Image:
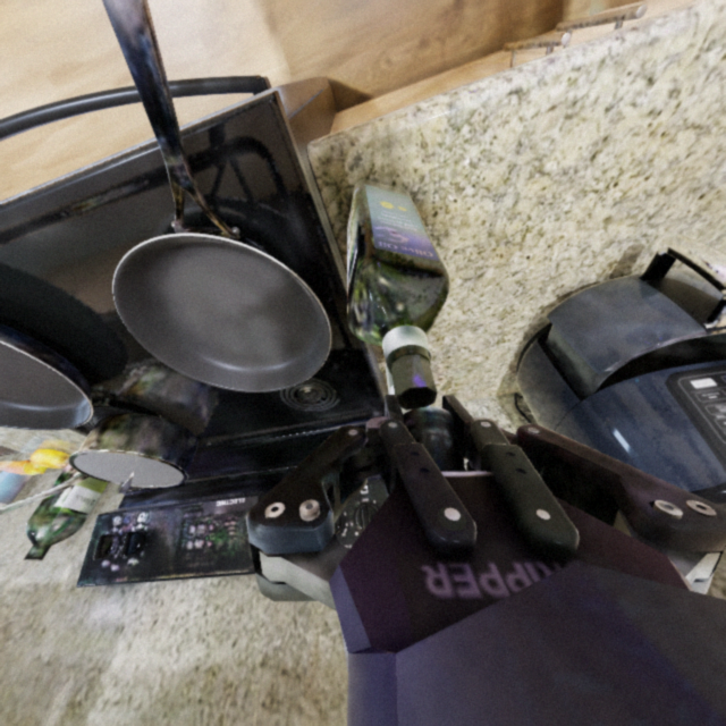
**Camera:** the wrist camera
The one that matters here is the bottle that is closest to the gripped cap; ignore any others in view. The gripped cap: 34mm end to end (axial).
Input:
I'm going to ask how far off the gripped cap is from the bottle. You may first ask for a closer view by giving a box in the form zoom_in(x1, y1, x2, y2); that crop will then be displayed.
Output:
zoom_in(360, 350, 480, 470)
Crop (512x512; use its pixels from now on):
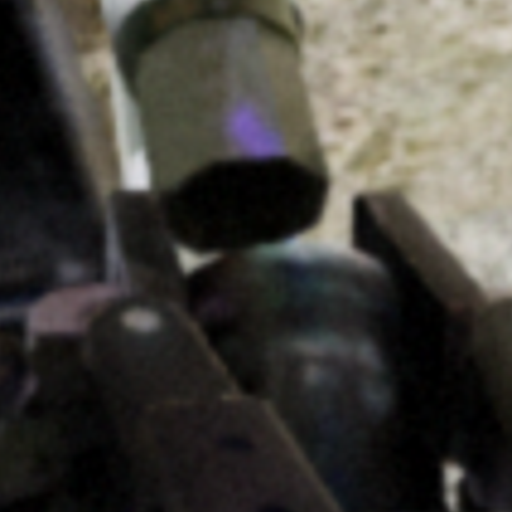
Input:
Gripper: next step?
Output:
Move the gripped cap 2 mm left and 3 mm towards the camera. Then guide it straight on.
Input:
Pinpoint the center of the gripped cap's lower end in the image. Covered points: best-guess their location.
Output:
(277, 304)
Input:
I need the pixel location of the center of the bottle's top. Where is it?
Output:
(241, 209)
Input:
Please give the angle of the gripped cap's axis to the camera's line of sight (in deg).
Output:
60.8°
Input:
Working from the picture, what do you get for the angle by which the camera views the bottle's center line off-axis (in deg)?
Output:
56.8°
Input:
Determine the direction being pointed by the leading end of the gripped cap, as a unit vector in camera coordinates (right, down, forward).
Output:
[0.00, -0.74, 0.67]
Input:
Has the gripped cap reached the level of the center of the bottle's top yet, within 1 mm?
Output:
no
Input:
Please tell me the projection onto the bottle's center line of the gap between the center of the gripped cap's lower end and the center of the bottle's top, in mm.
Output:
14 mm
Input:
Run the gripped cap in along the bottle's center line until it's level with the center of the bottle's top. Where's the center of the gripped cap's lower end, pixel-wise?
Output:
(258, 217)
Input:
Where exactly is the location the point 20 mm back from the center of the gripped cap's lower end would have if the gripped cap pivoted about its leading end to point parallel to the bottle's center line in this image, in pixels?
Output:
(309, 450)
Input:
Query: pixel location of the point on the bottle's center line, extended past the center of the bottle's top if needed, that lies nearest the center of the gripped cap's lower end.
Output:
(259, 297)
